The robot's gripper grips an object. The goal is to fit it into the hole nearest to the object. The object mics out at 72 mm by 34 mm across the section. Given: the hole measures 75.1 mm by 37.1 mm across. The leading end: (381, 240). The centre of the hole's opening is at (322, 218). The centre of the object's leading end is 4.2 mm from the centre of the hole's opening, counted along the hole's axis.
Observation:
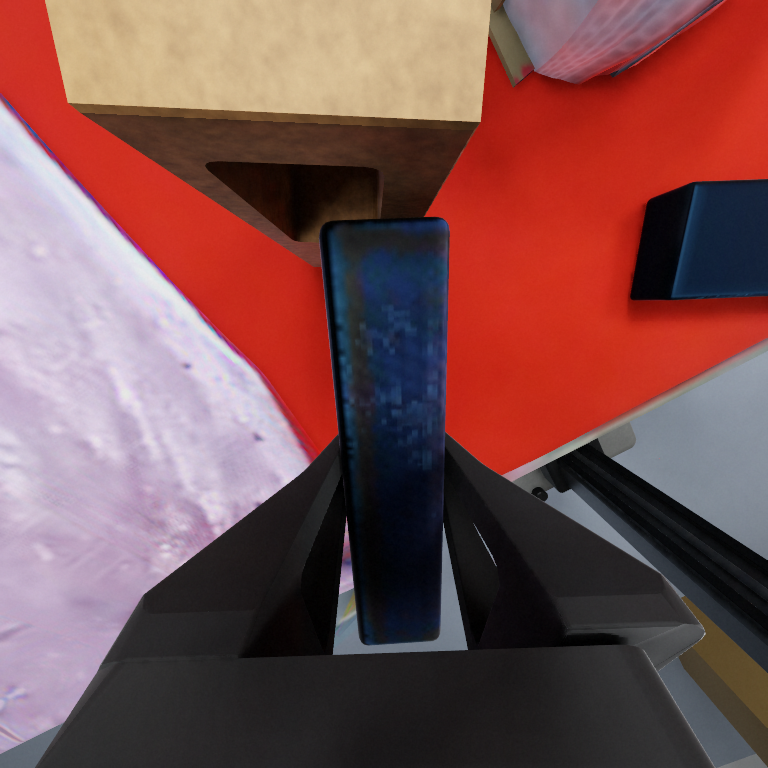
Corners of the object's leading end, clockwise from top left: (318, 217), (449, 212), (412, 252), (345, 255)
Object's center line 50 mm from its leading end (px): (386, 374)
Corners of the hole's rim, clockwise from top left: (195, 160), (385, 167), (377, 244), (294, 241)
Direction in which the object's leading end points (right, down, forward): [-0.04, -0.95, -0.30]
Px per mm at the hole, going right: 3.1
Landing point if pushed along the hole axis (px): (381, 227)
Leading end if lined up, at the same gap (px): (323, 233)
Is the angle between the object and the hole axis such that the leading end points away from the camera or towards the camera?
Towards
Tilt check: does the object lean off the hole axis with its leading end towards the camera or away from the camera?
Towards
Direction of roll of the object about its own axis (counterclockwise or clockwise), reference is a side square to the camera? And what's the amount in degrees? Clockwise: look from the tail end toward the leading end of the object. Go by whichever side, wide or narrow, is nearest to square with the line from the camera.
Clockwise, 2 degrees
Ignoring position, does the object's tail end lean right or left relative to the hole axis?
Right
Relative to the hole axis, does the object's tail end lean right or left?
Right
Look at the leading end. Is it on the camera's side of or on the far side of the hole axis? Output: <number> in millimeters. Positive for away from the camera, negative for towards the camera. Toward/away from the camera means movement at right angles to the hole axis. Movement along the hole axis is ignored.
7.7
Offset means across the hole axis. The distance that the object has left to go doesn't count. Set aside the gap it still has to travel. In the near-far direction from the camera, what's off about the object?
It's too far from the camera.
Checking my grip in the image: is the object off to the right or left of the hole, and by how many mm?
Right, 19.7 mm
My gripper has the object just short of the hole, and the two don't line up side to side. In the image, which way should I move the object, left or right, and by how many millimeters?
Left, 19.7 mm
